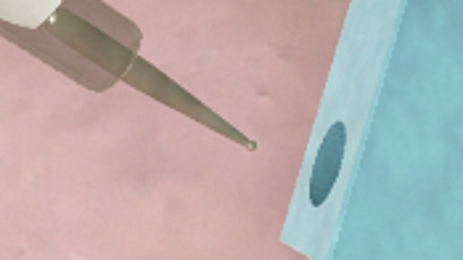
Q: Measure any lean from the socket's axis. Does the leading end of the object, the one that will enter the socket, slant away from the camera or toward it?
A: away
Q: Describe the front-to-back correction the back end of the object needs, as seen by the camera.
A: Leaning away from the camera
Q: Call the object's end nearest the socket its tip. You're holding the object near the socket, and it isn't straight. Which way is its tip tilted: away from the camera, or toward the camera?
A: away
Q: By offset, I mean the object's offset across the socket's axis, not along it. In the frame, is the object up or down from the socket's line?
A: It's down from the line in the frame.
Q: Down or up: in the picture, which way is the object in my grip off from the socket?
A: down
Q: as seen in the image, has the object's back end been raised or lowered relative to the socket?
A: it's been raised.
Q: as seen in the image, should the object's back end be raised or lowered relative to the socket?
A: it should be lowered.
